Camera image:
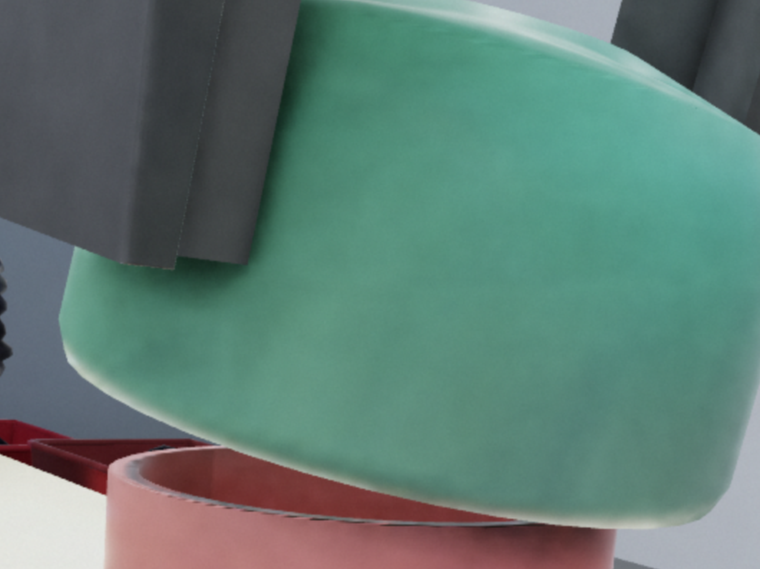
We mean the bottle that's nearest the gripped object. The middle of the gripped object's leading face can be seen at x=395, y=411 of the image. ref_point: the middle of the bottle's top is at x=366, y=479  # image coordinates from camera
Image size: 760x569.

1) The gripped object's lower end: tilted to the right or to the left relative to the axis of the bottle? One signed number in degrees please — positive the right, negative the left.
-10

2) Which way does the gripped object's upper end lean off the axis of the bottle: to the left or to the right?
right

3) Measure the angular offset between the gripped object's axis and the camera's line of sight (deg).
79 degrees

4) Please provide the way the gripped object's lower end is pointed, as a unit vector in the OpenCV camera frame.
[-0.24, 0.93, 0.27]

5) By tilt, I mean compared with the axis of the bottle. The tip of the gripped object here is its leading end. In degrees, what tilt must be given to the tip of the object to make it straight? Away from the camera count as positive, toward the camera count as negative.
-6°
